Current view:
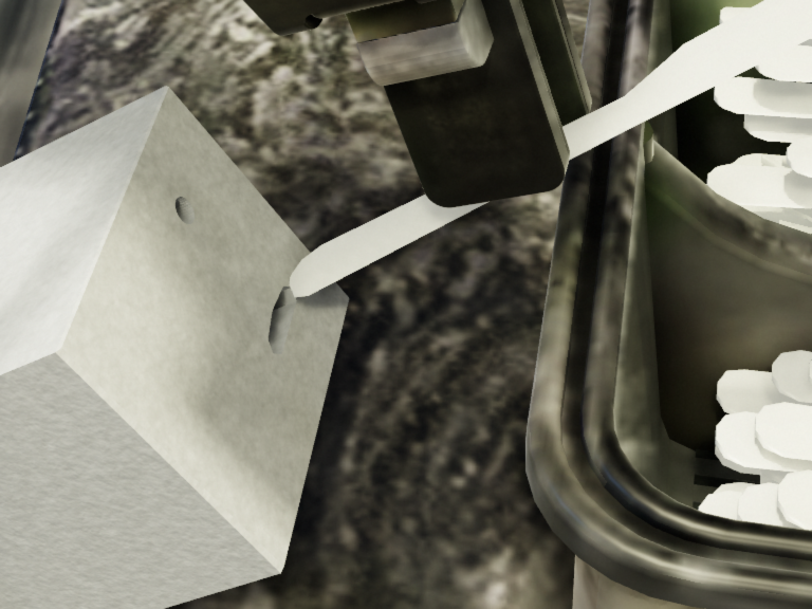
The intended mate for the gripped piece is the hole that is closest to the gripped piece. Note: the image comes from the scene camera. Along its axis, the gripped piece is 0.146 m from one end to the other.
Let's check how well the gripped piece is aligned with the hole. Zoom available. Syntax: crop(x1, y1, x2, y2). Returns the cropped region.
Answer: crop(190, 140, 500, 450)
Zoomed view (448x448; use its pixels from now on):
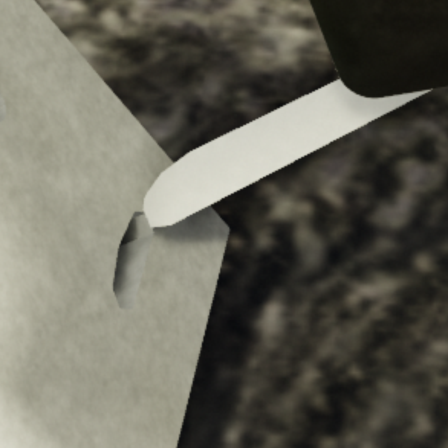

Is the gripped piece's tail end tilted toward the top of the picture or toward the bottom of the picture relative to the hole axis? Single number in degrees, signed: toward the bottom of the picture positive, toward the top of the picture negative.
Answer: -5

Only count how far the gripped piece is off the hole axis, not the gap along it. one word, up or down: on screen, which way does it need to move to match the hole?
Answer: down

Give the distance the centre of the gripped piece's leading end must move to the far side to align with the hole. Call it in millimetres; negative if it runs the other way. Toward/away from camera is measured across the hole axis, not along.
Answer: -7

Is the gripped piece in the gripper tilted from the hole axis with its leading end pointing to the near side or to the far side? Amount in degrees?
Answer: Far side, 1°

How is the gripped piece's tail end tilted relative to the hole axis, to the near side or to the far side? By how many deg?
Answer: Near side, 1°

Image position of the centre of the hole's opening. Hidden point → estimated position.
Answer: (131, 257)

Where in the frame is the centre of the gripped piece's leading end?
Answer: (147, 204)

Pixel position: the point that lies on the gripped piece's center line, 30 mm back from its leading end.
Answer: (345, 101)

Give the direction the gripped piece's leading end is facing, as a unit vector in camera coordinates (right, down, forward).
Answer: [-0.78, 0.39, 0.49]

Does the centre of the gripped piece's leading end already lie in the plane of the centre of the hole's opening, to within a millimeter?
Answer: Yes

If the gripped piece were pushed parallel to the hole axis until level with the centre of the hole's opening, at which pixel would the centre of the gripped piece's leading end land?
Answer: (144, 205)

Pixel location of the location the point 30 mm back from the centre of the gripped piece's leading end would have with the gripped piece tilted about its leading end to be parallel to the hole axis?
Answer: (356, 120)
